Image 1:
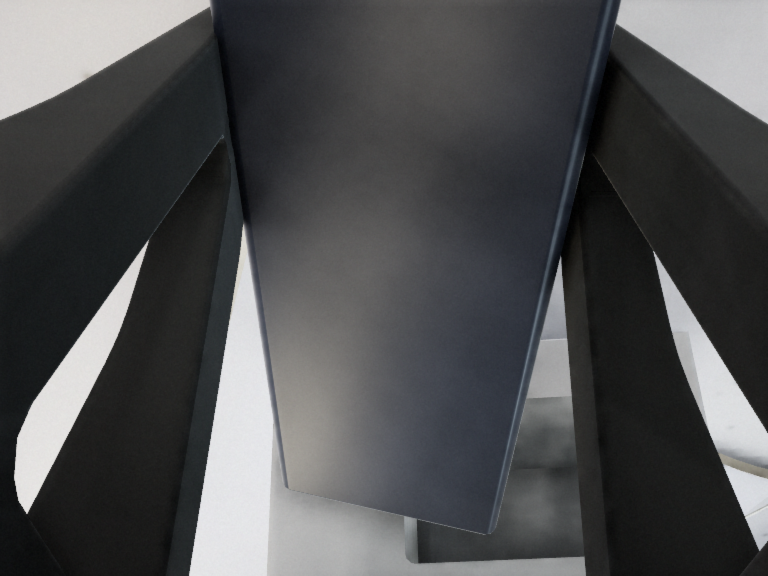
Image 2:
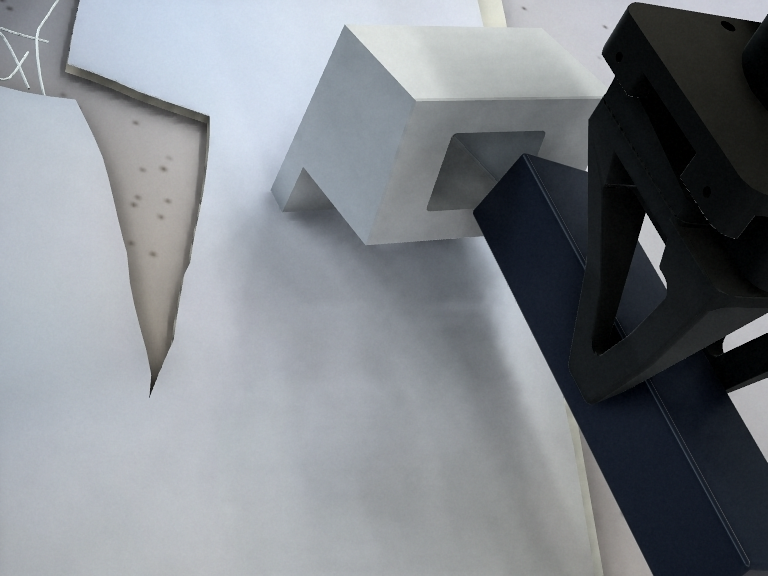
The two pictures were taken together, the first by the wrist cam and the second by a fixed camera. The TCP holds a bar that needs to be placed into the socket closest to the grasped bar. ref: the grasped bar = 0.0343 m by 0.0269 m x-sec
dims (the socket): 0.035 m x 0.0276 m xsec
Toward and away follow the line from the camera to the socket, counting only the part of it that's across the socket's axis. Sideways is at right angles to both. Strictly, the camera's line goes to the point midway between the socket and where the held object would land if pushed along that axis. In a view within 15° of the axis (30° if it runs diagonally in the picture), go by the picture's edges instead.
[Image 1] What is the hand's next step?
Tilt the bar's rear end 6 degrees left and 11 degrees toward the camera, pivoting on its leading end. Roll it 14 degrees counterclockwise, as seen from its rear end. Move the bar 16.6 mm right and 4.8 mm toward the camera. Then slide it straight in.
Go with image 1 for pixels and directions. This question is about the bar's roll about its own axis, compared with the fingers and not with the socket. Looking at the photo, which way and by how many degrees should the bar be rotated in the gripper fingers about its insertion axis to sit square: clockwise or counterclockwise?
counterclockwise, 11°
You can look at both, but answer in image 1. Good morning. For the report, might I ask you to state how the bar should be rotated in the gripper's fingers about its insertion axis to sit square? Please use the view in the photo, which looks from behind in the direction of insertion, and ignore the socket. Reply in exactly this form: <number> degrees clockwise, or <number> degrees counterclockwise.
11 degrees counterclockwise
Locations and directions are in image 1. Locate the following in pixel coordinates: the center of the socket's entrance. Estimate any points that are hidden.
x=506, y=476
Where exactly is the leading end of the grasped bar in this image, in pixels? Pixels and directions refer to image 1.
x=404, y=442
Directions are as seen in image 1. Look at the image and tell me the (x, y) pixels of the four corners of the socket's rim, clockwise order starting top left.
x=400, y=405, x=600, y=394, x=624, y=554, x=405, y=564
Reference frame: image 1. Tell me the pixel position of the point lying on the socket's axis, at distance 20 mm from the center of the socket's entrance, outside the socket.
x=509, y=434
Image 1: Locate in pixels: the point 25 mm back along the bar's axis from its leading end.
x=409, y=354
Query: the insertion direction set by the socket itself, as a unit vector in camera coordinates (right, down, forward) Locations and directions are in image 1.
[0.09, 0.49, 0.87]
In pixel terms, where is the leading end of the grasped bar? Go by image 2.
x=535, y=192
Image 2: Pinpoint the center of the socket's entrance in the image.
x=486, y=170
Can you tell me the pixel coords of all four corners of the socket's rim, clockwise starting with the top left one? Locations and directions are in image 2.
x=452, y=133, x=546, y=130, x=517, y=205, x=425, y=211
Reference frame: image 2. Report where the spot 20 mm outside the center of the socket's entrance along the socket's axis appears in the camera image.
x=521, y=208
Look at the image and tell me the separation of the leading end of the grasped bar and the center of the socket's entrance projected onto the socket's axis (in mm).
6.2
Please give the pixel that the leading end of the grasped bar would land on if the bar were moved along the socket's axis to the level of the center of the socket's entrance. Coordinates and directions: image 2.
x=525, y=181
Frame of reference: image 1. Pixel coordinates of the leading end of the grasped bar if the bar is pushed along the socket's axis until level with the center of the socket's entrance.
x=406, y=455
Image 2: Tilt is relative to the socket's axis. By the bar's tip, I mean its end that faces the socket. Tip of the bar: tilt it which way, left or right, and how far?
12° to the left
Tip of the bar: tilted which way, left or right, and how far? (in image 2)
12° to the right
